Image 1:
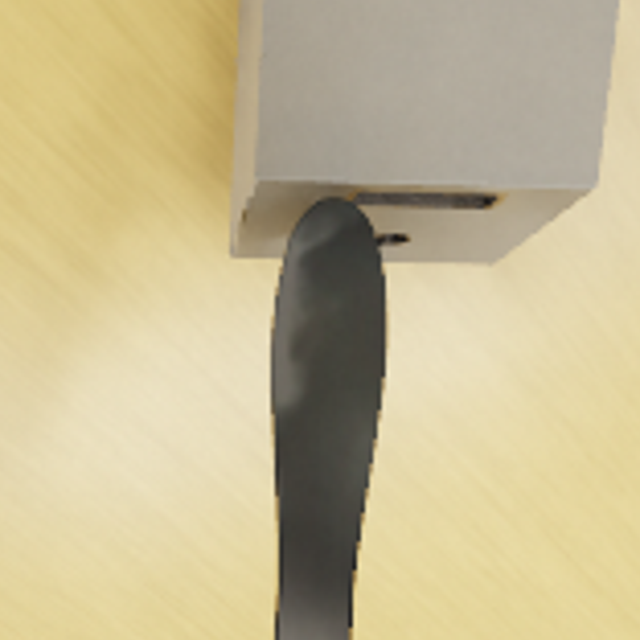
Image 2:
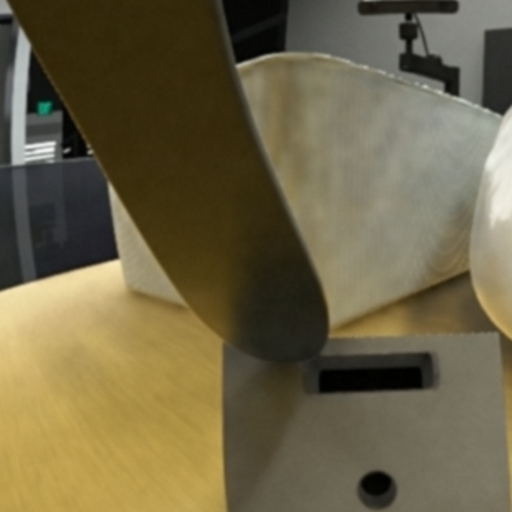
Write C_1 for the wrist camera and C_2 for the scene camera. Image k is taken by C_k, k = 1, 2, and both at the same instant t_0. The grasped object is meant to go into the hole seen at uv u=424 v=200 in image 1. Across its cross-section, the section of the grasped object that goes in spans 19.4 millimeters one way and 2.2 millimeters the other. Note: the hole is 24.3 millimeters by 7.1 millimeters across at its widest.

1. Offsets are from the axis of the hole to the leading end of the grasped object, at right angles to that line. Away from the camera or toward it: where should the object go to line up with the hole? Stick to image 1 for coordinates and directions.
Away from it
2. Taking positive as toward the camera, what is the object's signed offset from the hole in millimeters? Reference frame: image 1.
+6 mm
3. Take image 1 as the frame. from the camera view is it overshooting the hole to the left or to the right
to the left
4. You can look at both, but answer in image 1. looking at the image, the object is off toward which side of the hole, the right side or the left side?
the left side
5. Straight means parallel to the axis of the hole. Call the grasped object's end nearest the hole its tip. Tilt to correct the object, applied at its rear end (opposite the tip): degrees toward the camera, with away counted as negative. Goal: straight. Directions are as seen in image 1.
-7°
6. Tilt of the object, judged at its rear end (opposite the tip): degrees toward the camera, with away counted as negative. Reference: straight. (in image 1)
7°
